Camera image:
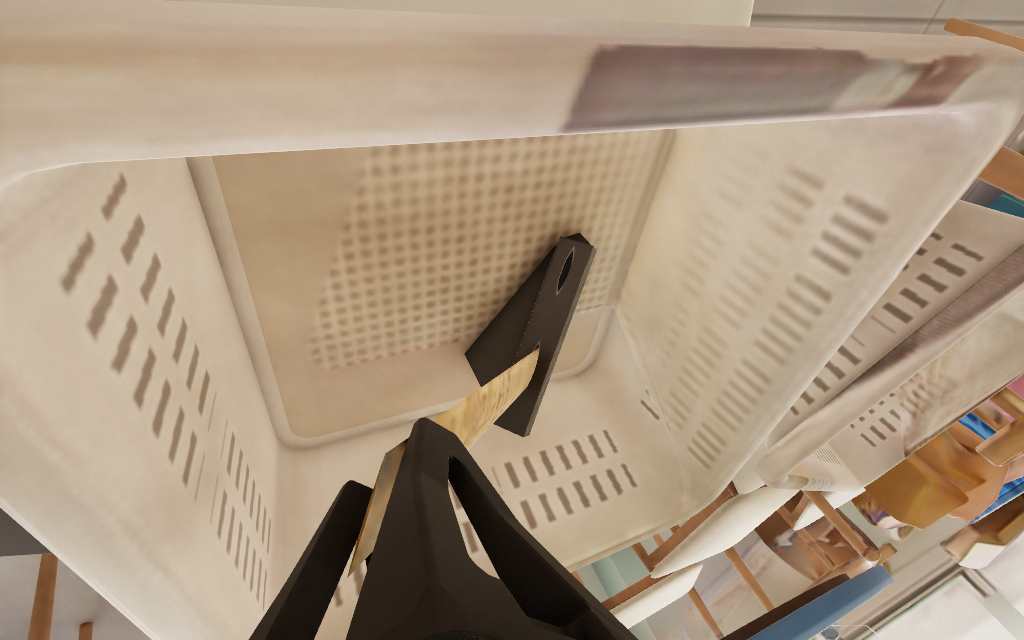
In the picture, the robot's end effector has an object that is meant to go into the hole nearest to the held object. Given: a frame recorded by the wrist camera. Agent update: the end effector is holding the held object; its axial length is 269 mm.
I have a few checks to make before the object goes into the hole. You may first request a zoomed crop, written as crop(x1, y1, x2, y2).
crop(450, 300, 560, 410)
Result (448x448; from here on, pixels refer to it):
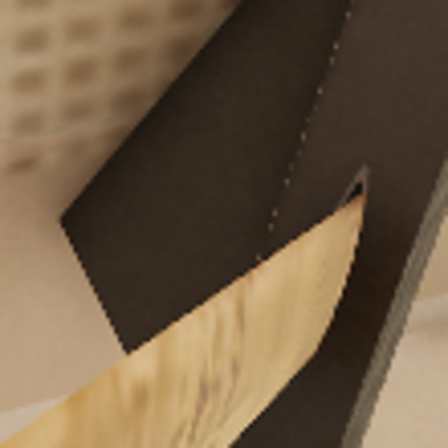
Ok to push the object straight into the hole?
No. Swing the object's back end 9° up in the image and 8° away from the camera, pivoting on its leading end. Move the object 2 mm up in the image and 3 mm away from the camera. Then slide it straight in.
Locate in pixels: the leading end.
(338, 275)
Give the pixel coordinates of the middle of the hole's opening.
(331, 264)
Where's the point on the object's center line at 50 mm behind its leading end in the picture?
(293, 315)
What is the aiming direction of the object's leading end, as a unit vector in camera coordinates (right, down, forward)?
[0.19, -0.04, 0.98]
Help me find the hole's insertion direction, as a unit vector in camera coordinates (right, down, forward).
[0.31, 0.12, 0.94]
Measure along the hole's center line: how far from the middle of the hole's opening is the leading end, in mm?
Hard to tell from this far: probably 0 to 21 mm. A closer look would settle it.
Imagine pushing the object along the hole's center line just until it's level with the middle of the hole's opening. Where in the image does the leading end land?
(345, 275)
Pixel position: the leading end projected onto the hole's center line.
(323, 263)
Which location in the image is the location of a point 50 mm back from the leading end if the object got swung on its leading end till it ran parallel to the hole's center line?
(255, 265)
